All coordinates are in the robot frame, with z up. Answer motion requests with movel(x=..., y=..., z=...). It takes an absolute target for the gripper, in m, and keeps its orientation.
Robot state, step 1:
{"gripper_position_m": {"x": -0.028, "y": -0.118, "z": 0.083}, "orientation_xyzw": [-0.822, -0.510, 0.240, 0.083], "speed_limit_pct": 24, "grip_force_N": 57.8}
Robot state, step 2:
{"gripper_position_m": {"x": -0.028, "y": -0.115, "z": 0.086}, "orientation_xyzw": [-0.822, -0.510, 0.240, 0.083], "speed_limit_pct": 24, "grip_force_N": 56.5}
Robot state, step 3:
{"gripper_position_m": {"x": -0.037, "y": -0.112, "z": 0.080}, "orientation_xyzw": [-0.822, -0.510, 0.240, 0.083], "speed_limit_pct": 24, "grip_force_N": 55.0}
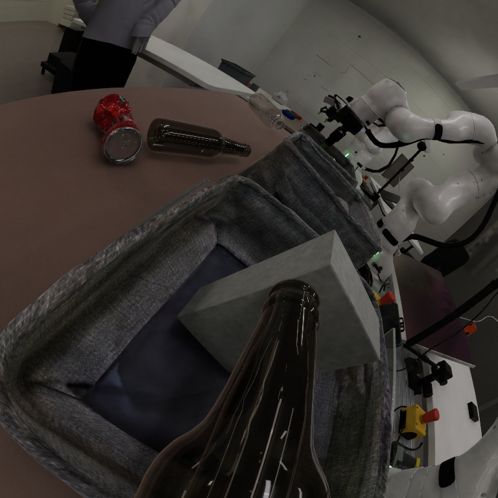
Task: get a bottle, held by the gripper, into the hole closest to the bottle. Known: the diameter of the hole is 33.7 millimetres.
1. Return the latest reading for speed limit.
24%
